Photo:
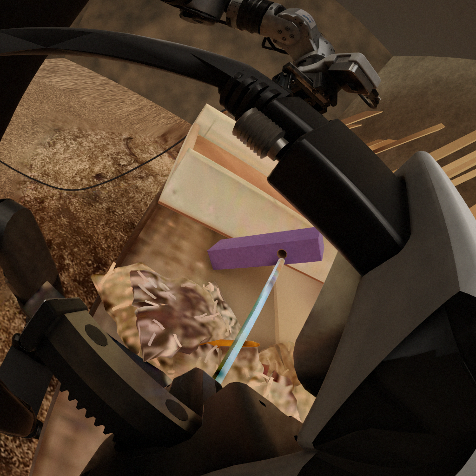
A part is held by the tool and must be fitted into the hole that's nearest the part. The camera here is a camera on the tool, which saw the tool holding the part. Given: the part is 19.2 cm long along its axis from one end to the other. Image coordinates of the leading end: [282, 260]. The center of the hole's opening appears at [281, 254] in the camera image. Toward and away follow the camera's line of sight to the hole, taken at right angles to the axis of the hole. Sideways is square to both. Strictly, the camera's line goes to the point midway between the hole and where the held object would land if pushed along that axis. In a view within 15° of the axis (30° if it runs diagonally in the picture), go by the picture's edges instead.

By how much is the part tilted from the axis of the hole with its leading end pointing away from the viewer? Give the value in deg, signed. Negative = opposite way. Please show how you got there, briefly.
Leading end at [282, 260]
50 mm back along its center line: [269, 285]
If it were straight, that would be at [268, 286]
The difference has a component of 1.5 px toward the viewer
At about 1.01 px/mm, that's 1.5 / 1.01 = 1.5 mm
Its back end leans asin(1.5 / 50) = 2° that way, so its leading end points away from the viewer
Answer: 2

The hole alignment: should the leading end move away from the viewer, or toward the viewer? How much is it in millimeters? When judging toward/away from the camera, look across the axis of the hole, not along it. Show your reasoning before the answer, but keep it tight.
Leading end at [282, 260], hole at [281, 254]
Gap along the axis ≈ 1.9 mm
Pushed straight in, it lands at [282, 259]
Its miss has a component of 4.5 px away from the viewer
Scale that way ≈ 0.9 px/mm
Offset = 4.5 / 0.9 = 5.0 mm
Answer: Toward, 5.0 mm
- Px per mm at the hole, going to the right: 1.0
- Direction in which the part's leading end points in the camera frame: [0.36, -0.32, 0.88]
